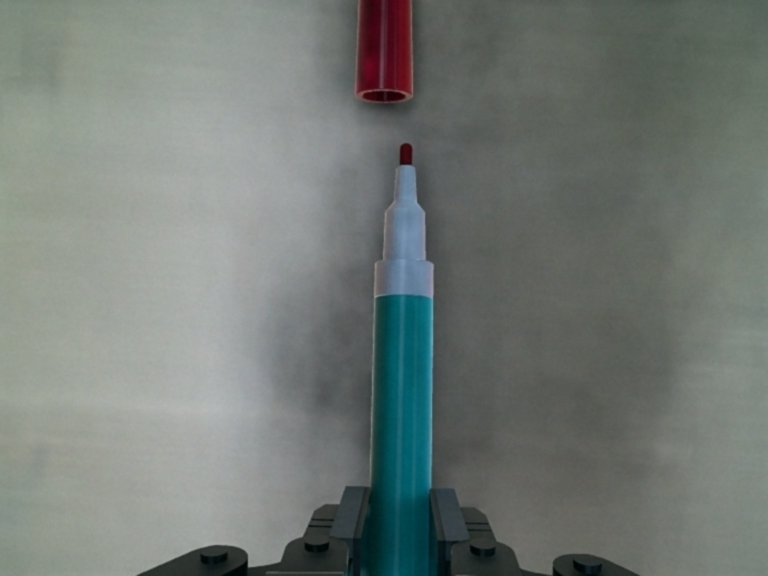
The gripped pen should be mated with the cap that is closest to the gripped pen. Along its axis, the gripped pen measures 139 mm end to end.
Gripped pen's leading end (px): (406, 143)
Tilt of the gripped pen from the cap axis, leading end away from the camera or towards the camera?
Away
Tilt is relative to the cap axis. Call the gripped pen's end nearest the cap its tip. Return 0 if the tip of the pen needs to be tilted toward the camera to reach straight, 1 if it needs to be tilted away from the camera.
0
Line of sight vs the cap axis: 76°
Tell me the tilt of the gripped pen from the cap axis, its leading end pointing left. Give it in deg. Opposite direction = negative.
0
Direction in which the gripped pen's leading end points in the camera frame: [0.02, -0.99, 0.14]
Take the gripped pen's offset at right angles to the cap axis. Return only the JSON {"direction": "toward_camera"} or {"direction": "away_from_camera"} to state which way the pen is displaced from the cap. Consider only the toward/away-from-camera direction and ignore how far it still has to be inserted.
{"direction": "toward_camera"}
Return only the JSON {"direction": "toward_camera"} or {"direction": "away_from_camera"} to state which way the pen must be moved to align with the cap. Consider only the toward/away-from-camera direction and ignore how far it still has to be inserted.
{"direction": "away_from_camera"}
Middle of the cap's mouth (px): (384, 96)
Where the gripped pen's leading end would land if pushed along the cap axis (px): (407, 91)
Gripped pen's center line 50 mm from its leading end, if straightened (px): (403, 320)
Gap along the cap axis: 14.5 mm
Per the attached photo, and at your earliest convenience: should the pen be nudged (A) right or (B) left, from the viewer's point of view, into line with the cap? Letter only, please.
B
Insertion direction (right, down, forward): [0.01, -1.00, -0.07]
